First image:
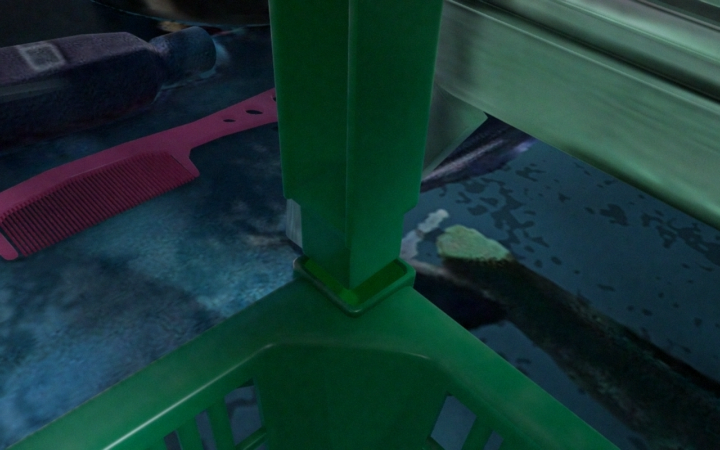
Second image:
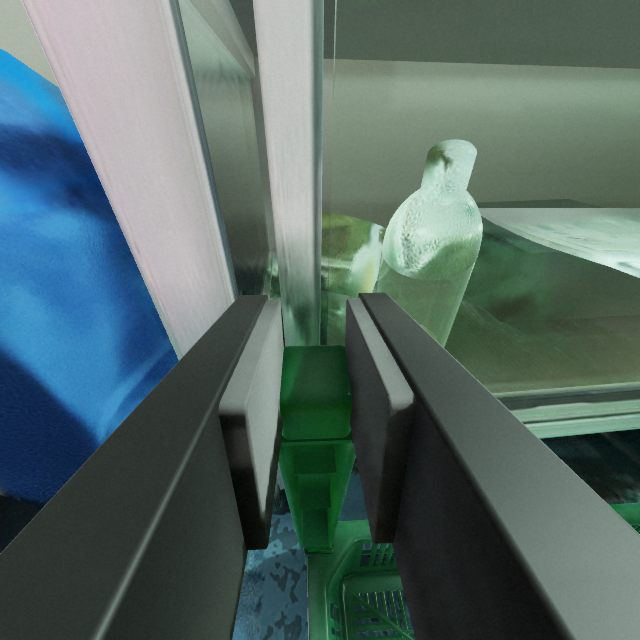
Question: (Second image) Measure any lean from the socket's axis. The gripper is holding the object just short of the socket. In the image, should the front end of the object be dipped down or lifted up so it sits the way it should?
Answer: down
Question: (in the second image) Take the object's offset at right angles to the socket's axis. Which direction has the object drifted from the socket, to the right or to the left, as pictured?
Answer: It has drifted to the left.
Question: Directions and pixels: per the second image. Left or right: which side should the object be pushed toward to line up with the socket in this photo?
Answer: right
